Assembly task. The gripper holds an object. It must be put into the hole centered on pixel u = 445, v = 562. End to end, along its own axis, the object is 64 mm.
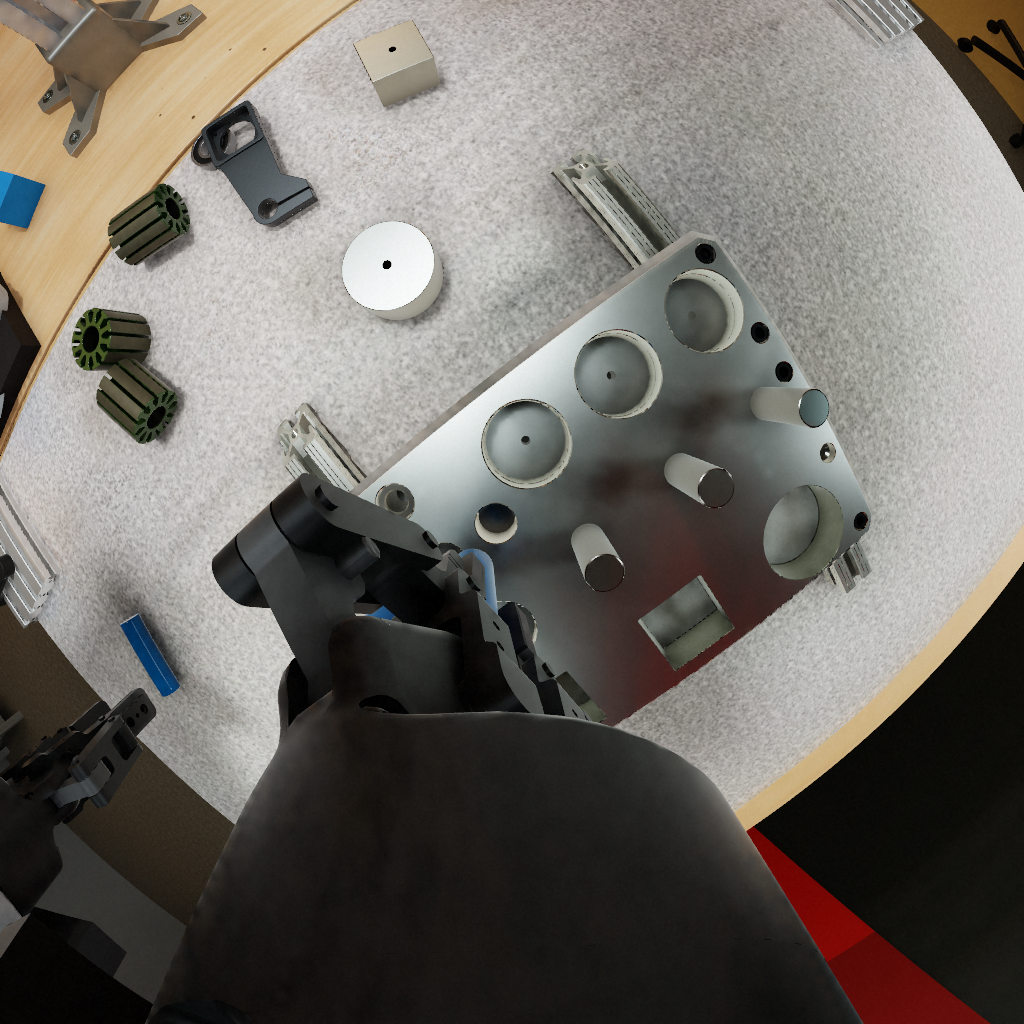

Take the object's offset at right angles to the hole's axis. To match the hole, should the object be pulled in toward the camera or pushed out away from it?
Pushed out
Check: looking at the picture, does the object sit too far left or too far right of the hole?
Too far right
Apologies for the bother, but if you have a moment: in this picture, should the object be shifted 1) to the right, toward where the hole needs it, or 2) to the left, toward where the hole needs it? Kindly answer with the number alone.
2
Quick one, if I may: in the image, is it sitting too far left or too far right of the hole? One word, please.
right
